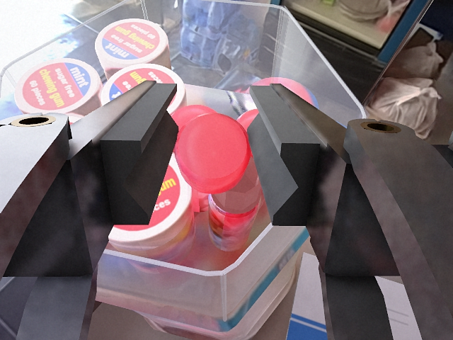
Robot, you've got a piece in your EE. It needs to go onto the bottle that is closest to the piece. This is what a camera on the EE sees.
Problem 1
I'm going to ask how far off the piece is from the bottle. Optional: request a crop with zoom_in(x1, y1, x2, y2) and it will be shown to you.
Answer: zoom_in(130, 60, 320, 250)
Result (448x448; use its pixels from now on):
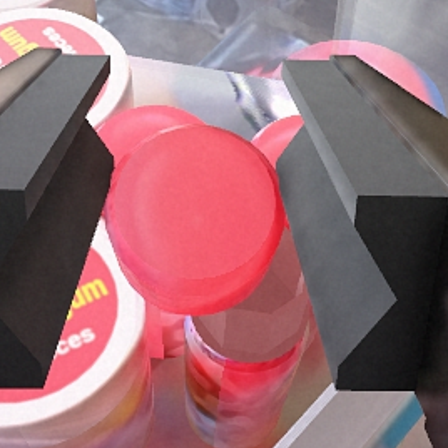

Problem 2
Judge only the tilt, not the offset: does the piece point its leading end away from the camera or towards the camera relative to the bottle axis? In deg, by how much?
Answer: away, 14°

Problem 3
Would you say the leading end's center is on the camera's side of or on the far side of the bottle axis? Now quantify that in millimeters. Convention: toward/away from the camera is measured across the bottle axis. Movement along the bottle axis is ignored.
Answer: camera's side, 3 mm

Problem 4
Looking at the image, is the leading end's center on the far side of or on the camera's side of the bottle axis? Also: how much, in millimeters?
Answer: camera's side, 3 mm

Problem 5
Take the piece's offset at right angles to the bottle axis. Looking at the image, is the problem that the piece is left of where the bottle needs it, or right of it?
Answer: It's left of it.

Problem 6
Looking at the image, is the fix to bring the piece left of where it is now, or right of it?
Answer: The fix is to bring it right.
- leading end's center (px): (194, 237)
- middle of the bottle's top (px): (256, 267)
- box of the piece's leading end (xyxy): [114, 163, 273, 315]
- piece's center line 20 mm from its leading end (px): (195, 199)
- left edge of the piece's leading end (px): (114, 229)
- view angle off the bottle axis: 29°
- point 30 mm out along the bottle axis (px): (271, 180)
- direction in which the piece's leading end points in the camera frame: [-0.05, 0.26, 0.96]
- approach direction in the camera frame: [-0.05, 0.49, 0.87]
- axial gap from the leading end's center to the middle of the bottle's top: 15 mm
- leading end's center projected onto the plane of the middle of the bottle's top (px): (194, 276)
